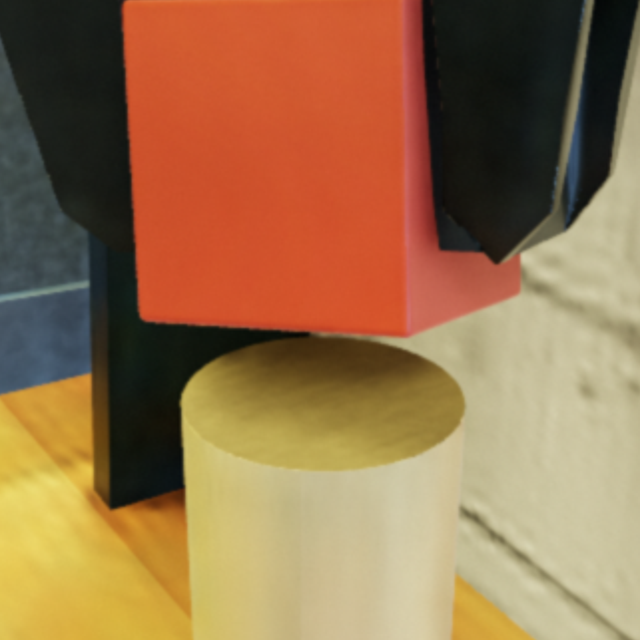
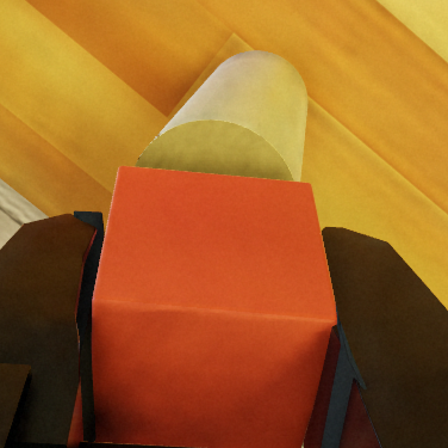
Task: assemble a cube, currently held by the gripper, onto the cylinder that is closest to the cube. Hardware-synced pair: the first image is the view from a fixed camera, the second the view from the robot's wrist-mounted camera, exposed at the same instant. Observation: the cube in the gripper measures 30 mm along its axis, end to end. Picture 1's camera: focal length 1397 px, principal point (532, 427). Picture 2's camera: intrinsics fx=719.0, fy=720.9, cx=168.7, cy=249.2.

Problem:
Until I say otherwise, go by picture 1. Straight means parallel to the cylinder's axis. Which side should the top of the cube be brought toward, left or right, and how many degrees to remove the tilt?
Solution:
Right, 2.4°
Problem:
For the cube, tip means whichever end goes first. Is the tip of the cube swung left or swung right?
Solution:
It's swung right.
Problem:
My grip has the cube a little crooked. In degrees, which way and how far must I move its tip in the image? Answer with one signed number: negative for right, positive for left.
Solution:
2.4°
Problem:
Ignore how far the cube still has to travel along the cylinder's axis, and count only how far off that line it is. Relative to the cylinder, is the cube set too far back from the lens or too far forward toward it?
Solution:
Too far back from the lens, 4.8 mm.
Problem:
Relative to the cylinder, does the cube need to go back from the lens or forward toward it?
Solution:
Forward toward the lens, 4.8 mm.
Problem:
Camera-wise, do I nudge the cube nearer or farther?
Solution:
nearer
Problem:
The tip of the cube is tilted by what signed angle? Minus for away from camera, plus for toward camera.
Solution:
+16.4°
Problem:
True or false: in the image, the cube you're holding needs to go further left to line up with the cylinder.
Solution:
True
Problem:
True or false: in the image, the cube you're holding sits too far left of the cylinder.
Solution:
False
